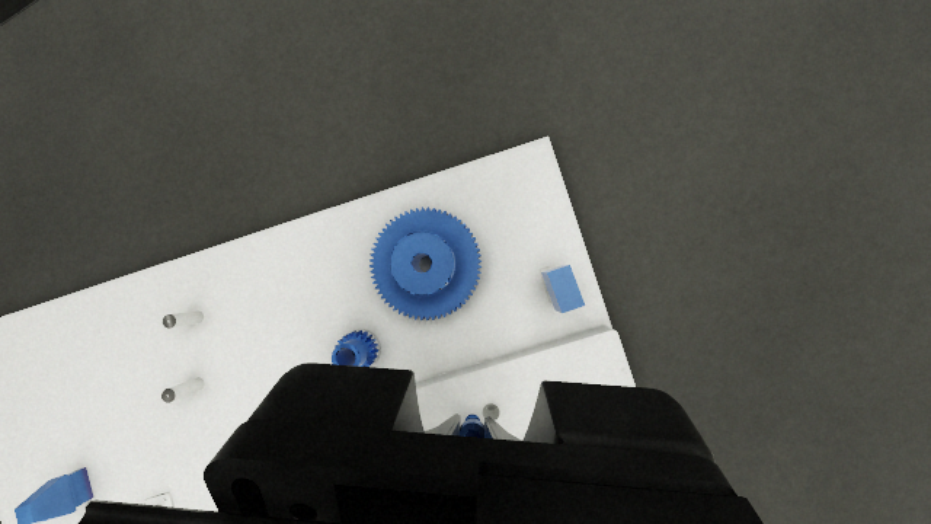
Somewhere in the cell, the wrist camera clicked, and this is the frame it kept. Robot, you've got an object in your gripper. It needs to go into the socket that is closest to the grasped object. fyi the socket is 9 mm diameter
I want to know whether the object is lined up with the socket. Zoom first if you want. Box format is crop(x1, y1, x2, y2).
crop(370, 340, 520, 490)
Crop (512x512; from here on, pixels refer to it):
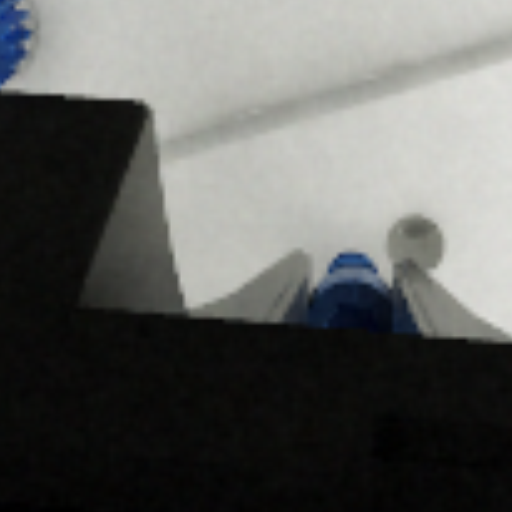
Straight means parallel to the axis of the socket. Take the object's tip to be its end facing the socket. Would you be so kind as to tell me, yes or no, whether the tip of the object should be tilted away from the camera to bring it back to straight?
No
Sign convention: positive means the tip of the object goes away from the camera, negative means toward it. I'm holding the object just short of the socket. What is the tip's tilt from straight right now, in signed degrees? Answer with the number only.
12
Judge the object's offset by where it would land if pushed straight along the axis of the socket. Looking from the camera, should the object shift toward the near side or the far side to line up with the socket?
Near side
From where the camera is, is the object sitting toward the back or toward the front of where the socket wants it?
back
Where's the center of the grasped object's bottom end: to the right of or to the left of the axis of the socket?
Left
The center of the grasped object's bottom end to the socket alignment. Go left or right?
Right
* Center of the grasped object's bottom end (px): [352, 279]
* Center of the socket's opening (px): [415, 245]
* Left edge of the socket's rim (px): [385, 244]
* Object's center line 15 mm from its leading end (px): [350, 304]
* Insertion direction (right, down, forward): [0.06, 0.03, 1.00]
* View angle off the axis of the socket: 22 deg
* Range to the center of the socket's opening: 19.1 cm
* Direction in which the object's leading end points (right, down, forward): [0.04, 0.24, 0.97]
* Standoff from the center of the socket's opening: 2.8 mm
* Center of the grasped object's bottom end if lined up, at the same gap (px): [415, 253]
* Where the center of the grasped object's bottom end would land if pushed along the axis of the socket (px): [353, 270]
